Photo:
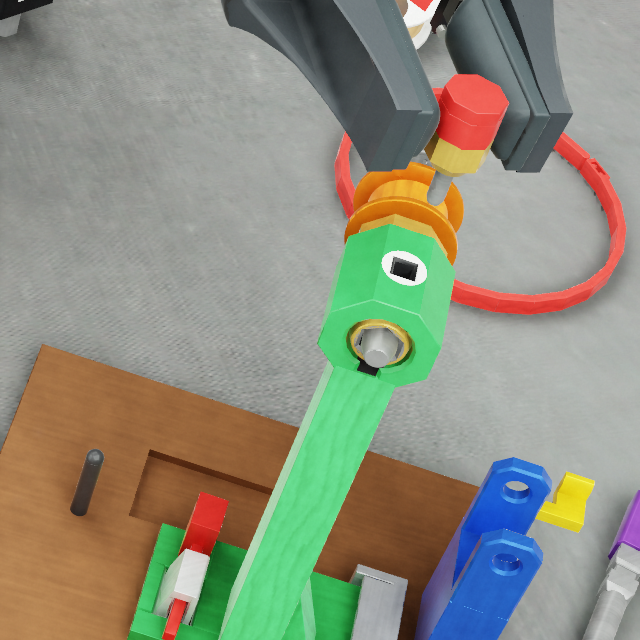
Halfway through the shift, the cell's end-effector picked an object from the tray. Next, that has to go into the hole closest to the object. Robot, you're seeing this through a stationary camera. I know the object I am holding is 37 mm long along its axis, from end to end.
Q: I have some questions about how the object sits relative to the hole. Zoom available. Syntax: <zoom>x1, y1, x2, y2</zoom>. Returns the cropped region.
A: <zoom>270, 90, 510, 330</zoom>
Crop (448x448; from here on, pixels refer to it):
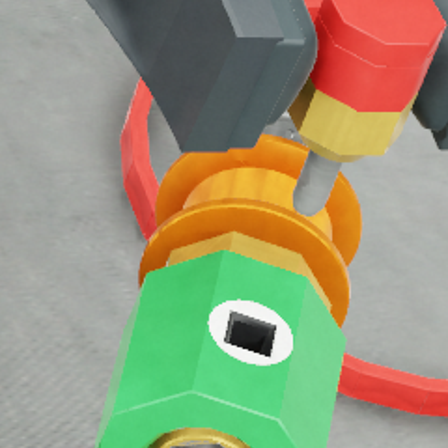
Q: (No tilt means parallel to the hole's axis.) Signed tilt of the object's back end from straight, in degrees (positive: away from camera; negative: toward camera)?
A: +4°
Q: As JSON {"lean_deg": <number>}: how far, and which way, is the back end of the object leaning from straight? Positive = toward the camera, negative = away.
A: {"lean_deg": -4}
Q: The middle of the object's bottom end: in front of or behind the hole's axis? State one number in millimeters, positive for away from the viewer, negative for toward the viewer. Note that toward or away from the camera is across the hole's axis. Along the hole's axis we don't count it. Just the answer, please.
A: 0.8
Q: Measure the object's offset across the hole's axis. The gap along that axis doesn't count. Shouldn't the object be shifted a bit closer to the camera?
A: Yes
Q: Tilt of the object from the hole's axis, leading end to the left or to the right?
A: Right
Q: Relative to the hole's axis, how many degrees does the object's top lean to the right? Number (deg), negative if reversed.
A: -2
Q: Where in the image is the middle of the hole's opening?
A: [250, 332]
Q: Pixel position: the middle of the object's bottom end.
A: [304, 209]
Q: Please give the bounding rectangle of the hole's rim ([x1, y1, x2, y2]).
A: [225, 310, 275, 354]
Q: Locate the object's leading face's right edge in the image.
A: [319, 215]
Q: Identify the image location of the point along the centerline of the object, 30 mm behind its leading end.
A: [370, 46]
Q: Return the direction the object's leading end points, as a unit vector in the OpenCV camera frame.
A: [-0.27, 0.71, 0.65]
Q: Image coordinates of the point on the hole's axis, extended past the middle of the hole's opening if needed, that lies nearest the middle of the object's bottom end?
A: [304, 213]
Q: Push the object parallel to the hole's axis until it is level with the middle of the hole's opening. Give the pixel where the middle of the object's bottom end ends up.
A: [251, 328]
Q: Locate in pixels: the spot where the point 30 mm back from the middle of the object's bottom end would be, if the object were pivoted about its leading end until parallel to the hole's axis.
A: [373, 56]
